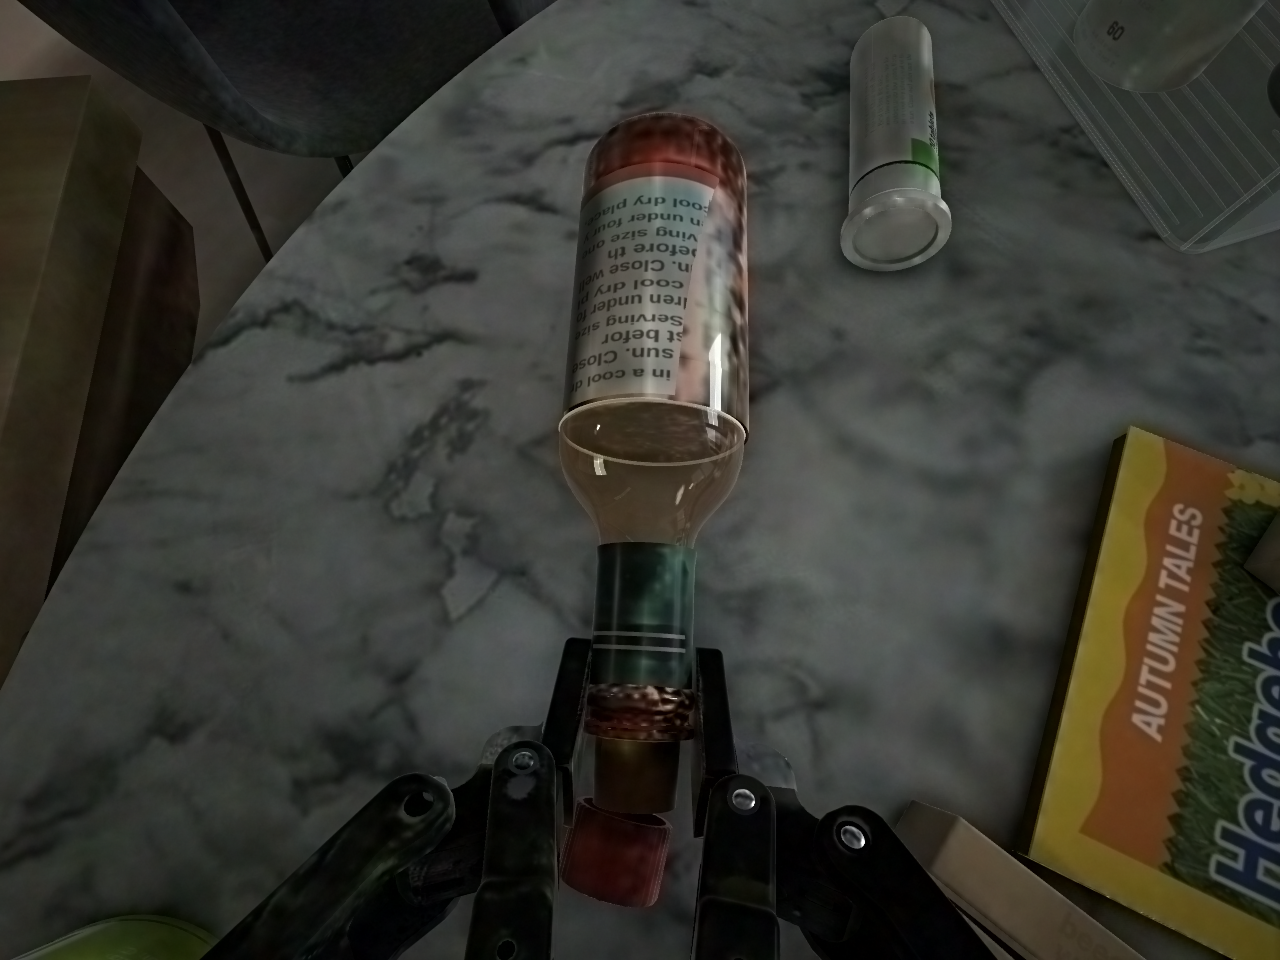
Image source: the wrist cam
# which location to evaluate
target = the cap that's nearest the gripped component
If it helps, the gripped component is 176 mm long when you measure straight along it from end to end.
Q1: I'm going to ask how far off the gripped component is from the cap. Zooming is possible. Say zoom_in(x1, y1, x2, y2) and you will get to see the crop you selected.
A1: zoom_in(410, 520, 790, 900)
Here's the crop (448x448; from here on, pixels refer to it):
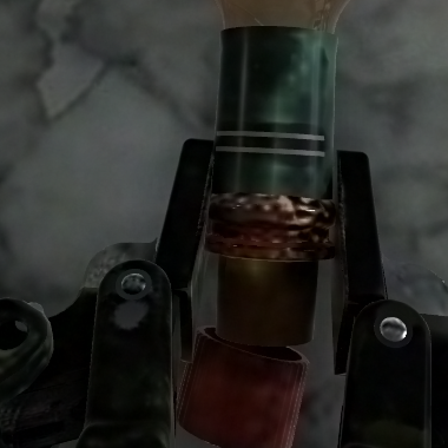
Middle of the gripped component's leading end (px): (264, 336)
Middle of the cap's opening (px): (252, 343)
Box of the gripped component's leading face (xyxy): [214, 325, 313, 347]
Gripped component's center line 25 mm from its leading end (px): (271, 200)
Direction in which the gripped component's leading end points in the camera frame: [-0.05, 0.96, -0.28]
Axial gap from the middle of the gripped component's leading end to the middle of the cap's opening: 2.7 mm
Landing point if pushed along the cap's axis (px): (260, 351)
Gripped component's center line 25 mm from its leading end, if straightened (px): (295, 204)
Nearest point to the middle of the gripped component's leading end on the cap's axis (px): (256, 329)
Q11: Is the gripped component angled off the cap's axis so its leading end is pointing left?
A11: No
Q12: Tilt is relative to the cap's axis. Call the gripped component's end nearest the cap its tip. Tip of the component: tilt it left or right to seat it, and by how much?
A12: Left by 12°
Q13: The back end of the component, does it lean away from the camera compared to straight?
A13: No
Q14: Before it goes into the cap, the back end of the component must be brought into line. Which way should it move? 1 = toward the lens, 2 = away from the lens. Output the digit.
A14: 2
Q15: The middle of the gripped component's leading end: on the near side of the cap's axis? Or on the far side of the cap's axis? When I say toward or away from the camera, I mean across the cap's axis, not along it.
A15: Near side
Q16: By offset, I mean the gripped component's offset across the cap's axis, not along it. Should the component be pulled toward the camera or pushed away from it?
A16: pushed
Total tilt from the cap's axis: 12°
